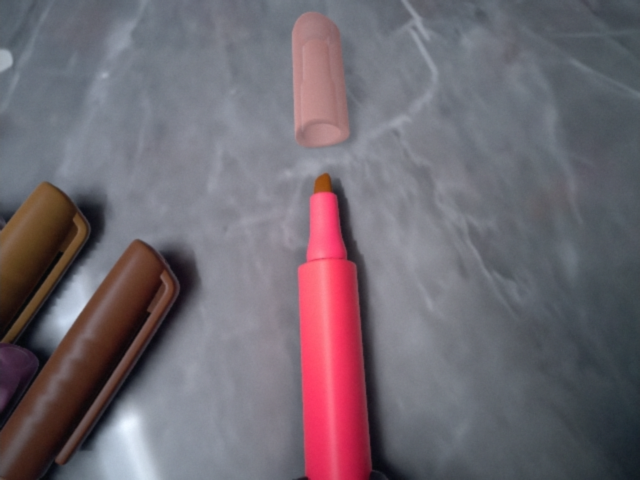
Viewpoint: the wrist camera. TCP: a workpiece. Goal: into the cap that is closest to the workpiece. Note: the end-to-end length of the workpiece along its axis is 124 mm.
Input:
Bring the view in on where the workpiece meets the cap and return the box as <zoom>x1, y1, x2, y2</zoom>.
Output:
<zoom>230, 80, 400, 250</zoom>
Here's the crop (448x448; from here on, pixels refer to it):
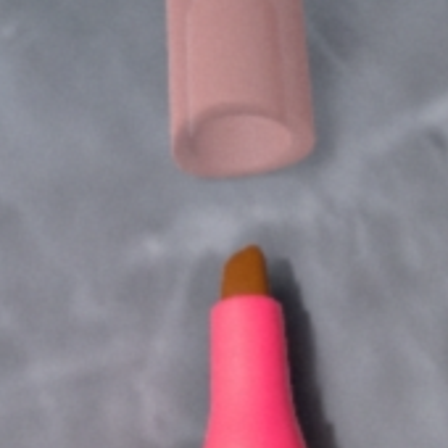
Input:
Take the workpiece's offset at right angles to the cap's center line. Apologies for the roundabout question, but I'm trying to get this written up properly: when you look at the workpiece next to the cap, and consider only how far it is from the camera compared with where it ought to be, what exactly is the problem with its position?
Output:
It's too far from the camera
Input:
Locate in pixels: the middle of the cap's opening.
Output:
x=239, y=144
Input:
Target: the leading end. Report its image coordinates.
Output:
x=246, y=244
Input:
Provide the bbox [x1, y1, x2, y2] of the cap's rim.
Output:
[190, 117, 288, 168]
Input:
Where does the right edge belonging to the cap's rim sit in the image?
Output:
x=289, y=140
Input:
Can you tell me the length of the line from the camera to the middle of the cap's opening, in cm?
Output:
11.4 cm
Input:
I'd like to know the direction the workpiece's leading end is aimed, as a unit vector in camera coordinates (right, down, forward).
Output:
[-0.05, -0.96, 0.27]
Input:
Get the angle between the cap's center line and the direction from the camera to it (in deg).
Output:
60 degrees
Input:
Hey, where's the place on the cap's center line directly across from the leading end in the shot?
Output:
x=245, y=235
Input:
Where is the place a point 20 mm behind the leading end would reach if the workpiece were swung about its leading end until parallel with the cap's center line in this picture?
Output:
x=258, y=425
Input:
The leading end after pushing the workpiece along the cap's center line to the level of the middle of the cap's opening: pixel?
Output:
x=241, y=154
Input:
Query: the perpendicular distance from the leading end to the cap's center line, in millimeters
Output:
2.2 mm
